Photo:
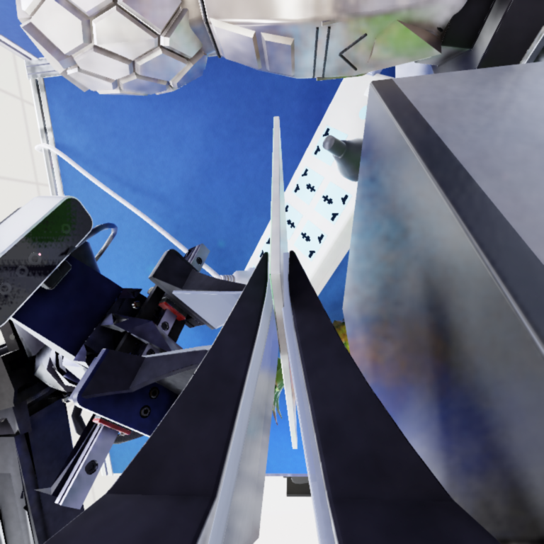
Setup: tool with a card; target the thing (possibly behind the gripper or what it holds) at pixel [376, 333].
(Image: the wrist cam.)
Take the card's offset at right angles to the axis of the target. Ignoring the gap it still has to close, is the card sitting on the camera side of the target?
No
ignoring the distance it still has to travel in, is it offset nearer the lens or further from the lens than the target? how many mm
further from the lens, 5.2 mm
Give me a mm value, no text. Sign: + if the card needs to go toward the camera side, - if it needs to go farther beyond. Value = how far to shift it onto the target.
5.2
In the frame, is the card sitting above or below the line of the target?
Above
